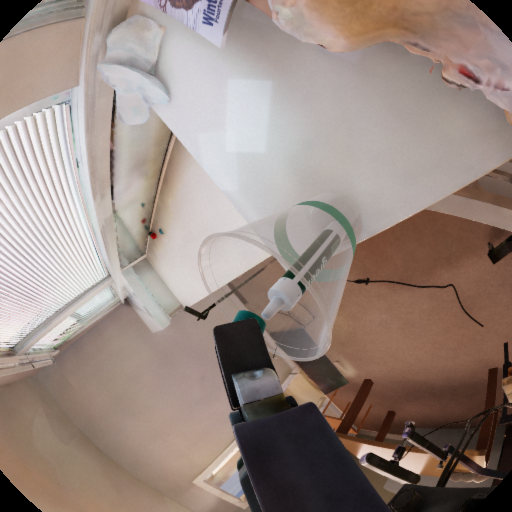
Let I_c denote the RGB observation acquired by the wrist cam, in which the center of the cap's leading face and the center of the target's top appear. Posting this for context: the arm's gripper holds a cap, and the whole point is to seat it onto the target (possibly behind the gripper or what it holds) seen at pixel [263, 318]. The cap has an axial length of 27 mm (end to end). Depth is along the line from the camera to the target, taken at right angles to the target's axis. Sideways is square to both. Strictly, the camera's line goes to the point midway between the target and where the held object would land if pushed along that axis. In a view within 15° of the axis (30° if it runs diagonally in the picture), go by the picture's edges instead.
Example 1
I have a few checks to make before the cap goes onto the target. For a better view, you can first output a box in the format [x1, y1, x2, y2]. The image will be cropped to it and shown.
[220, 270, 320, 370]
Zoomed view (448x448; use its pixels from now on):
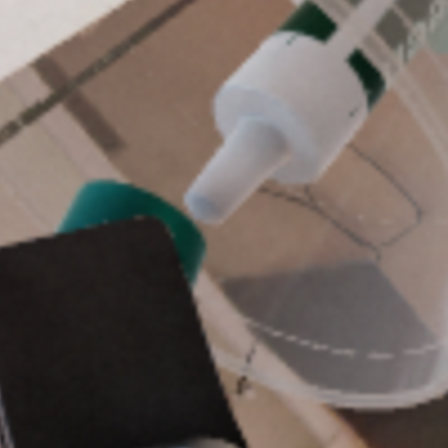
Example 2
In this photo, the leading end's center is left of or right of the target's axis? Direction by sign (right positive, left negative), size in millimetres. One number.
-4.5
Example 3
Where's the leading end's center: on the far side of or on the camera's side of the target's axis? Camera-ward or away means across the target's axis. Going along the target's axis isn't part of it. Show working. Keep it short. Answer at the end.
Leading end at [142, 220], target at [196, 216]
Gap along the axis ≈ 7.5 mm
Pushed straight on, it lands at [180, 179]
Its miss has a component of 16.0 px towards the camera
Scale that way ≈ 3.56 px/mm
Offset = 16.0 / 3.56 = 4.5 mm
Answer: camera's side
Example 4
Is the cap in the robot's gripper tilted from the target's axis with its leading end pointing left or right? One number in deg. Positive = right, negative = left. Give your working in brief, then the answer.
Leading end at [142, 220]
10 mm back along its center line: [111, 291]
If it were straight, that would be at [88, 277]
The difference has a component of 26.3 px right
At about 8.64 px/mm, that's 26.3 / 8.64 = 3.0 mm
Its rear end leans asin(3.0 / 10) = 17° that way, so its leading end points left
Answer: -17
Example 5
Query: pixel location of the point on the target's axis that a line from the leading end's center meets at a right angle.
[160, 256]
